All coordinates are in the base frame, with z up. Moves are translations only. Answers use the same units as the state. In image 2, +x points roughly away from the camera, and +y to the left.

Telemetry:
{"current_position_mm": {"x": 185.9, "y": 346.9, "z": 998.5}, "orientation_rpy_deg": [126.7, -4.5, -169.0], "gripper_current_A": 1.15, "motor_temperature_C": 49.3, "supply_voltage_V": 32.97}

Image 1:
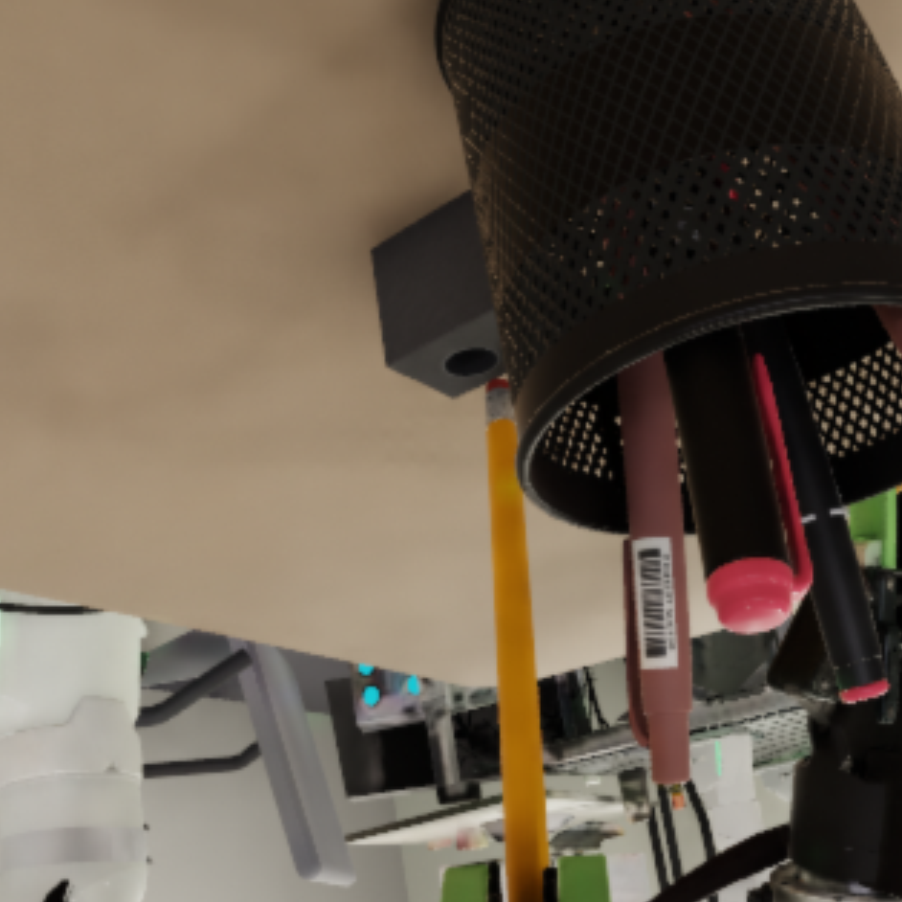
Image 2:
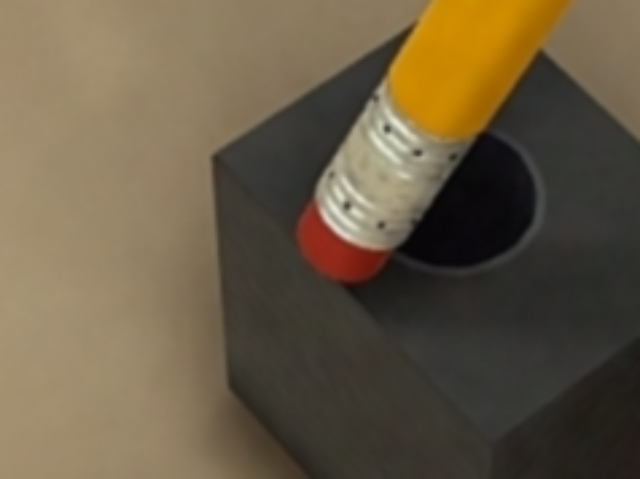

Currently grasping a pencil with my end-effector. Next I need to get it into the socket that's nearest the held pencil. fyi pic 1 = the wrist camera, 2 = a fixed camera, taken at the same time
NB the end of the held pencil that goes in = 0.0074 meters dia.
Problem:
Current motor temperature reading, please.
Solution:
49.3 C
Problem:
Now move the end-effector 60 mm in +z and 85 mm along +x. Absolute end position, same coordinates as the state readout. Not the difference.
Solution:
{"x": 270.9, "y": 346.9, "z": 1058.5}
